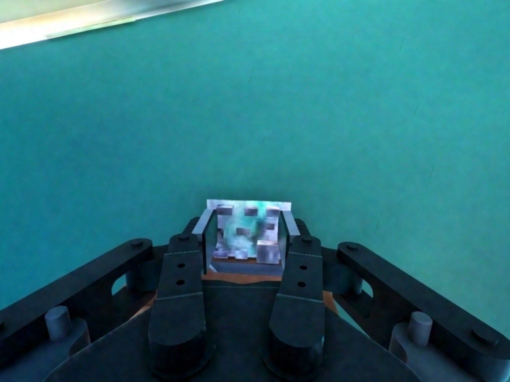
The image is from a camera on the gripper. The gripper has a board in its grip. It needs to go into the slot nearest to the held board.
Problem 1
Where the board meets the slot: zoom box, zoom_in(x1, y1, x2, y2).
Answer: zoom_in(140, 160, 300, 320)
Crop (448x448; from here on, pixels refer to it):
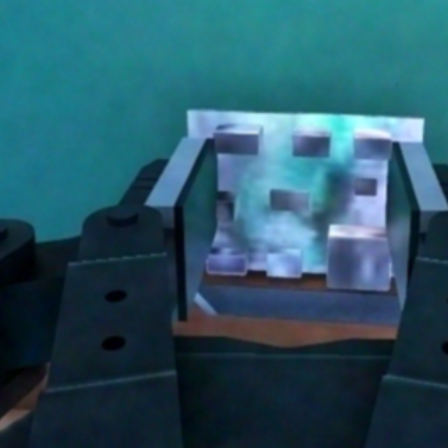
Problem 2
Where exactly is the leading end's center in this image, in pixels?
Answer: (301, 279)
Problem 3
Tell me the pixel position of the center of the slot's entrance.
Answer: (317, 305)
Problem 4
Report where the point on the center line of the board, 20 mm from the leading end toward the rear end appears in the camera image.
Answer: (302, 197)
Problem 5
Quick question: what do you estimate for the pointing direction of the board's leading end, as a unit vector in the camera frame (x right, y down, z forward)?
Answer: [-0.02, 0.97, 0.24]
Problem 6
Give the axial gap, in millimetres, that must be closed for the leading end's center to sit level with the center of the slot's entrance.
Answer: 2 mm
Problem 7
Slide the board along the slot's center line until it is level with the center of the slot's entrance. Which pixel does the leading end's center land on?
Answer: (301, 286)
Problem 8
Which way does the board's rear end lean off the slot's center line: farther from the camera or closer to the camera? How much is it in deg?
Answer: 0°
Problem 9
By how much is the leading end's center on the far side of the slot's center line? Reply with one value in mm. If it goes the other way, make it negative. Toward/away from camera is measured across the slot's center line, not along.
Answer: 8
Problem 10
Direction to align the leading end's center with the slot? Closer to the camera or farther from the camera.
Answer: Closer
